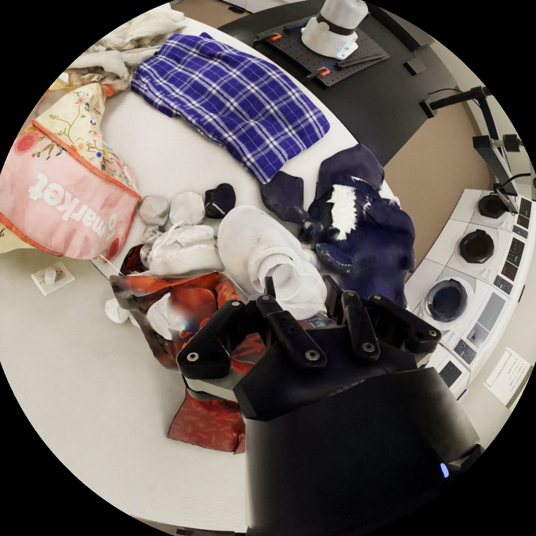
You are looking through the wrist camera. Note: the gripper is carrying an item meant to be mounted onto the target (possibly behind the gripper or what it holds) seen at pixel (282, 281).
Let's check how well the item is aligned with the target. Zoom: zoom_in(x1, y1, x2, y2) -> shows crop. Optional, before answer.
zoom_in(230, 240, 340, 350)
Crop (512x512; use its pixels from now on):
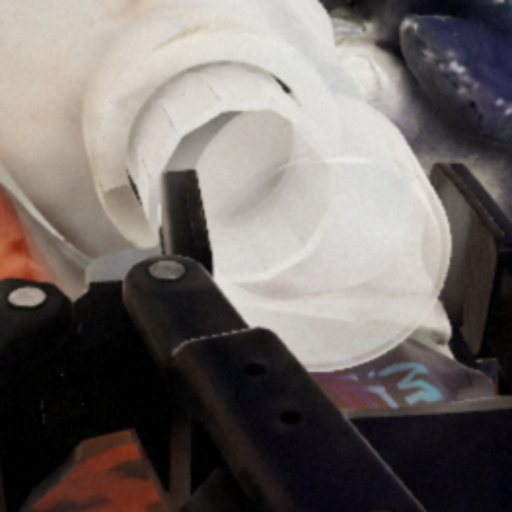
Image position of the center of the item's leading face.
(305, 203)
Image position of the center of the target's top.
(246, 195)
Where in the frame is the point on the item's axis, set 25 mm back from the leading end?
(330, 268)
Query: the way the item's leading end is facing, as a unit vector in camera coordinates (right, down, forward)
[-0.04, -0.36, 0.93]
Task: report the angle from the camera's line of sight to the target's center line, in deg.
25°
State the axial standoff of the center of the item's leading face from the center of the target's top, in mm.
8.2 mm
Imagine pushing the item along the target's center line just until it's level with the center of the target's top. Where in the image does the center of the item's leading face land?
(294, 188)
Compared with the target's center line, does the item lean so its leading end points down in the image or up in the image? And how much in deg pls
up, 4°
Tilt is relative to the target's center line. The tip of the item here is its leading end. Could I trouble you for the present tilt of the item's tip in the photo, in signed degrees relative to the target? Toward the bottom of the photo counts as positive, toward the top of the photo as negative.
-4°
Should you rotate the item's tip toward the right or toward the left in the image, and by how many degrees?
Toward the left, 6°
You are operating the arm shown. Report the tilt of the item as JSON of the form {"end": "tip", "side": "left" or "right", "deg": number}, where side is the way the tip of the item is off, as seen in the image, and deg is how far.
{"end": "tip", "side": "right", "deg": 6}
